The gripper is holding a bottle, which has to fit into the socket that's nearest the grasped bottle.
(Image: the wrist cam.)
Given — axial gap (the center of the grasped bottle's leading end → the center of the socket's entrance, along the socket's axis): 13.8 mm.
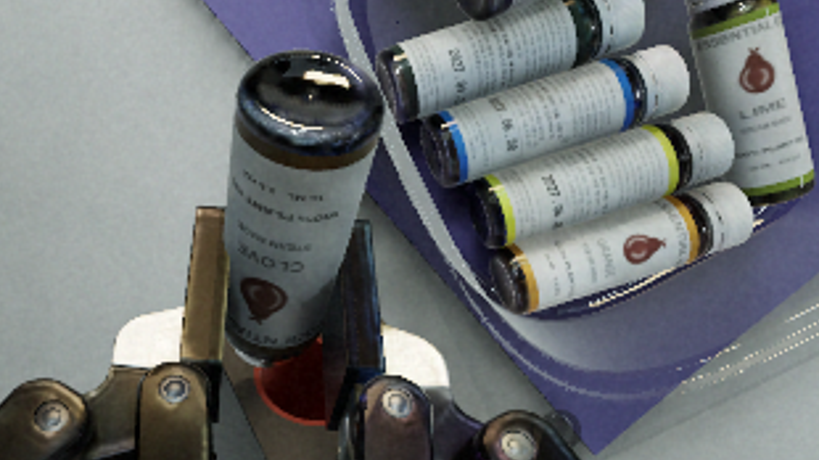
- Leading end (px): x=266, y=337
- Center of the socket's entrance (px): x=309, y=378
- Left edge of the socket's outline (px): x=260, y=368
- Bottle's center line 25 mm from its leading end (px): x=279, y=270
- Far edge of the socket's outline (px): x=315, y=341
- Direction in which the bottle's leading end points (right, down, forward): [-0.08, 0.61, 0.78]
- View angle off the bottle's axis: 34°
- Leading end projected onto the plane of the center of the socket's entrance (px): x=260, y=375
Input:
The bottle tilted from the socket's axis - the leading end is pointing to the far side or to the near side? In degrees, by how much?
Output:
7° to the far side
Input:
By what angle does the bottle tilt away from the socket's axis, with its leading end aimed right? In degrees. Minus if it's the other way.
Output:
-1
